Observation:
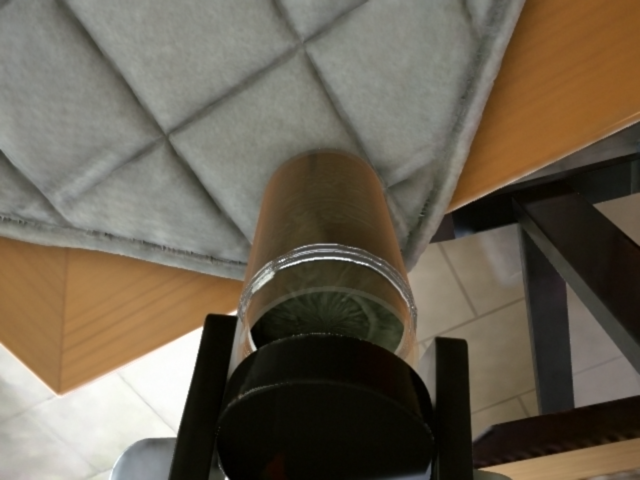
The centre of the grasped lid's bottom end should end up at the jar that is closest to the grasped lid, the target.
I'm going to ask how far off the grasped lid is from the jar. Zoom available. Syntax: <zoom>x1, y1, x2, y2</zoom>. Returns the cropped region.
<zoom>120, 110, 490, 480</zoom>
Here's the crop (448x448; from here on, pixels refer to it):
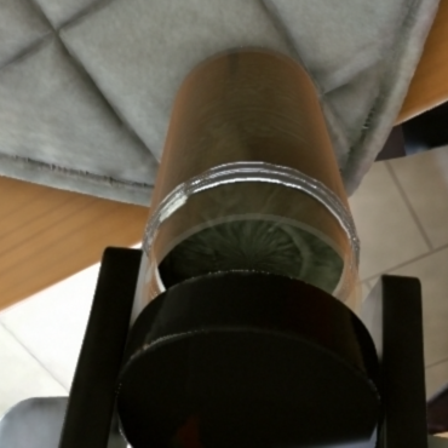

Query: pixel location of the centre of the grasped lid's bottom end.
[251, 363]

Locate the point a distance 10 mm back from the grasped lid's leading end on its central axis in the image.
[247, 411]

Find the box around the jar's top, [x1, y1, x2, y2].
[141, 213, 363, 385]

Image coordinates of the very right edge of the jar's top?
[363, 303]

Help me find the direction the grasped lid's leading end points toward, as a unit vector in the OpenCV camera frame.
[0.08, -0.52, 0.85]

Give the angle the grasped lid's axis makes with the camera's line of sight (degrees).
50

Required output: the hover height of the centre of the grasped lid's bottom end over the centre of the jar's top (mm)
5.2

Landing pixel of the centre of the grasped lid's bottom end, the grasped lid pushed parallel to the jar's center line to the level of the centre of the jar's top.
[250, 342]

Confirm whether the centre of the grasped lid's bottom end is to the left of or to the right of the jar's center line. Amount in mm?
0.4 mm left

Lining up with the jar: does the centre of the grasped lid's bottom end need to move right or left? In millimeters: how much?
0.4 mm right

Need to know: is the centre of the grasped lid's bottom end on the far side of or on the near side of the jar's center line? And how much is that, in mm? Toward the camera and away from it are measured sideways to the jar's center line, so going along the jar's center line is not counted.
8.9 mm to the far side

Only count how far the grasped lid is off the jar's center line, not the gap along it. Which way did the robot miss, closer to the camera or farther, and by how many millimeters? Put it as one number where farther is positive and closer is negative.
+8.9 mm

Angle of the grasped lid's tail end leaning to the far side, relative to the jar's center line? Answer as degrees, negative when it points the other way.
+3

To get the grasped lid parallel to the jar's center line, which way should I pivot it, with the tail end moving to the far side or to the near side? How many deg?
3° to the near side

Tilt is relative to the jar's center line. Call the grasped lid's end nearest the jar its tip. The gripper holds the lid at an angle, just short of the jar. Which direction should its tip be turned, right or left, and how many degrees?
Left, 5 degrees
